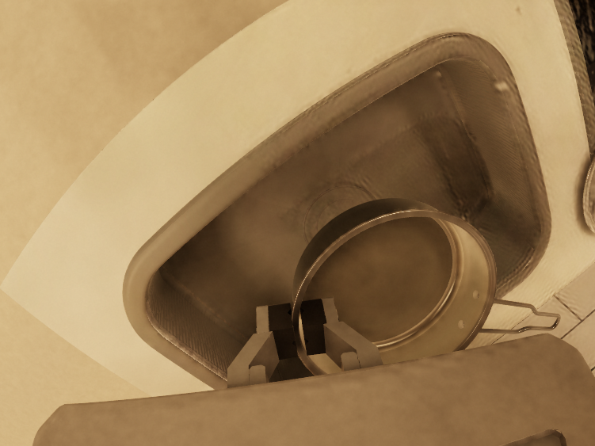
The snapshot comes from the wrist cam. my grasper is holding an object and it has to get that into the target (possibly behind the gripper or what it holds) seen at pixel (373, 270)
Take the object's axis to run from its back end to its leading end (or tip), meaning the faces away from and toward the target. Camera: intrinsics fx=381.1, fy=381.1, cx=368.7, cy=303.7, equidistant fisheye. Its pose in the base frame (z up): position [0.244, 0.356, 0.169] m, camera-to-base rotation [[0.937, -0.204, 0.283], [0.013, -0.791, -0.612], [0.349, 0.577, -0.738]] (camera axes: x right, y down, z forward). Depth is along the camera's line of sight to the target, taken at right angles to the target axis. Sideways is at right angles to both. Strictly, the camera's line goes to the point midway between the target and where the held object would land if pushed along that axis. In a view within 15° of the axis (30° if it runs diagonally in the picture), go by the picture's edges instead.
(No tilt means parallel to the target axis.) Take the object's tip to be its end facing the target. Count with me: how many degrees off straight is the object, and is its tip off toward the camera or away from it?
3.1 degrees, away from the camera.
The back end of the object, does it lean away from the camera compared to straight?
No
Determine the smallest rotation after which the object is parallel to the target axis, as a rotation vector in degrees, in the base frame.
[2, 3, 0]
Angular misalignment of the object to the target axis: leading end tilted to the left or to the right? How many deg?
1.6 degrees right
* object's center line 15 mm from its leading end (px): (391, 296)
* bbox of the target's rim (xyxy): [116, 35, 549, 429]
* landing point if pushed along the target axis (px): (365, 258)
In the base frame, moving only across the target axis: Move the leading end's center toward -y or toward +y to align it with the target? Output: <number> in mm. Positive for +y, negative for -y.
-8.8
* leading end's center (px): (380, 280)
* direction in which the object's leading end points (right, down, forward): [-0.30, -0.56, 0.77]
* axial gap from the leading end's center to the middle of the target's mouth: 21.7 mm
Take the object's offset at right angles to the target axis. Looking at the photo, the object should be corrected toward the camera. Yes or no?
No
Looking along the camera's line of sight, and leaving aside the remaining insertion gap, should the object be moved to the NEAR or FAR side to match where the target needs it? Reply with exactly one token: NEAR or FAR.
FAR
